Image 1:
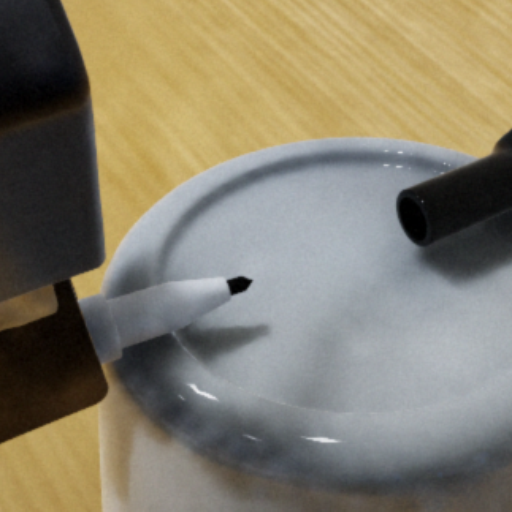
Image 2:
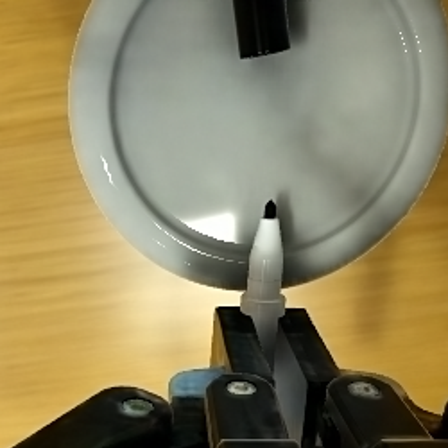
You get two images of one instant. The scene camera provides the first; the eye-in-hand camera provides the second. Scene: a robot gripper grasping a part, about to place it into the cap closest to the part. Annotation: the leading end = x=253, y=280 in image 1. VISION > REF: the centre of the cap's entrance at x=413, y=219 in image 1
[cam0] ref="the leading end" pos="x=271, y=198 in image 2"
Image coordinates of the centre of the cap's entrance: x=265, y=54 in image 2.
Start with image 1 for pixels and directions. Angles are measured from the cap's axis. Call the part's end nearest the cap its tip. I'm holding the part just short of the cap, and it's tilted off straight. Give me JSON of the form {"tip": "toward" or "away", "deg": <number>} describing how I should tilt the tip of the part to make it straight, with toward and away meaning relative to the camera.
{"tip": "away", "deg": 10}
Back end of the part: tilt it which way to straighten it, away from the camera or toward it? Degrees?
Toward the camera, 10°
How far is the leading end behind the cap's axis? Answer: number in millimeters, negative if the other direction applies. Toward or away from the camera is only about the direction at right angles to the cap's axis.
2.2
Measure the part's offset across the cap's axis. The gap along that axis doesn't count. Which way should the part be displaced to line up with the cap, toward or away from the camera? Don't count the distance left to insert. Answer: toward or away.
toward
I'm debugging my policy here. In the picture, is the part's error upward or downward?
Upward
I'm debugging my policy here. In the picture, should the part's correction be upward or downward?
Downward
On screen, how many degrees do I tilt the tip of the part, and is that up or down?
5°, up
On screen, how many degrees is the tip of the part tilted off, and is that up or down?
5°, down
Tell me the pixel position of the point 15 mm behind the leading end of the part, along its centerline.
x=153, y=311
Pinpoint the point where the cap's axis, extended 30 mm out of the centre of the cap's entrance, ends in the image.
x=247, y=288
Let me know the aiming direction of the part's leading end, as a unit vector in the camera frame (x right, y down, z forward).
[0.87, -0.26, 0.41]
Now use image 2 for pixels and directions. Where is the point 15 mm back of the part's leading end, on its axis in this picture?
x=265, y=269
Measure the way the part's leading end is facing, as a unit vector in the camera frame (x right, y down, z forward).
[0.01, -0.93, -0.37]
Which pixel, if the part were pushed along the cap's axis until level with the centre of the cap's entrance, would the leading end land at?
x=253, y=57
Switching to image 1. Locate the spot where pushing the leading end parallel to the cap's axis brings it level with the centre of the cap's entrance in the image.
x=404, y=216
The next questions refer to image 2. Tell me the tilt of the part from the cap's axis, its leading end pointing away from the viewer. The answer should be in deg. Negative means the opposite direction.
-2
